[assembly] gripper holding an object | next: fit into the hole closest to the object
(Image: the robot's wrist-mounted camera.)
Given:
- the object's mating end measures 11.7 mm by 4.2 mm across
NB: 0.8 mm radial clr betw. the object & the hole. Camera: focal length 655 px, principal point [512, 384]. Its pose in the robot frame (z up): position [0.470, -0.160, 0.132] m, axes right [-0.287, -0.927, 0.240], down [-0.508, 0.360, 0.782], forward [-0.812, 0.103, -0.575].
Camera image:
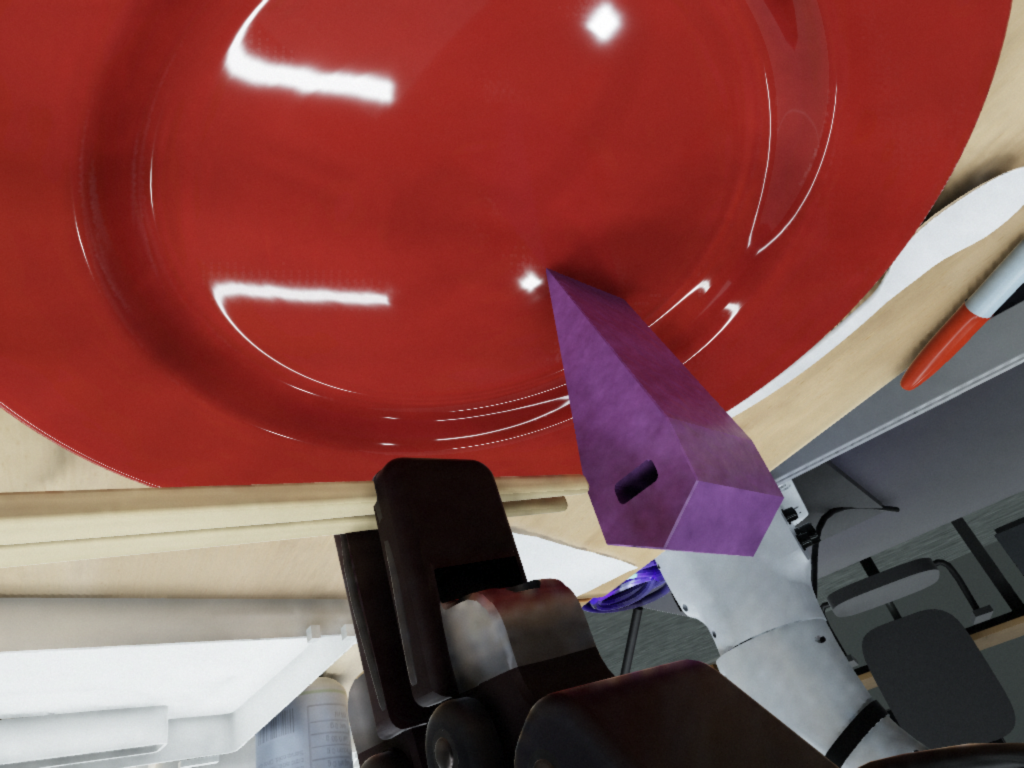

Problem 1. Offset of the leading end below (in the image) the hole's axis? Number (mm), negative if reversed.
4.8
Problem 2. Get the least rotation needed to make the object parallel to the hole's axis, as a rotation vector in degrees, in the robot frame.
[-5, 7, -3]
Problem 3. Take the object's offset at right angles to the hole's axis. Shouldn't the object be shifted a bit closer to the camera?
Yes
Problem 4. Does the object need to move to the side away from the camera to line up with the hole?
No
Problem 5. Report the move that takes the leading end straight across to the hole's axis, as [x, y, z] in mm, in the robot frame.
[2.3, -3.2, -3.0]
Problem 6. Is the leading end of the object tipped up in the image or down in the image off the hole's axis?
up
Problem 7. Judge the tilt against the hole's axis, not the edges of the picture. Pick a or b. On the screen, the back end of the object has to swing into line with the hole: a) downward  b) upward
b
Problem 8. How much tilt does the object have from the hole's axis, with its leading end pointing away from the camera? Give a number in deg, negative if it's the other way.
3
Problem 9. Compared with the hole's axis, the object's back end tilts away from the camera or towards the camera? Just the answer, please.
towards
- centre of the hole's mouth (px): [635, 482]
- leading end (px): [572, 493]
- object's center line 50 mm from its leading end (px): [368, 506]
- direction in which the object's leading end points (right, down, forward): [0.75, 0.06, 0.65]
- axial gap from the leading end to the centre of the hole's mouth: 18.7 mm
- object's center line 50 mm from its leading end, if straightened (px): [367, 462]
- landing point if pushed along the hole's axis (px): [628, 501]
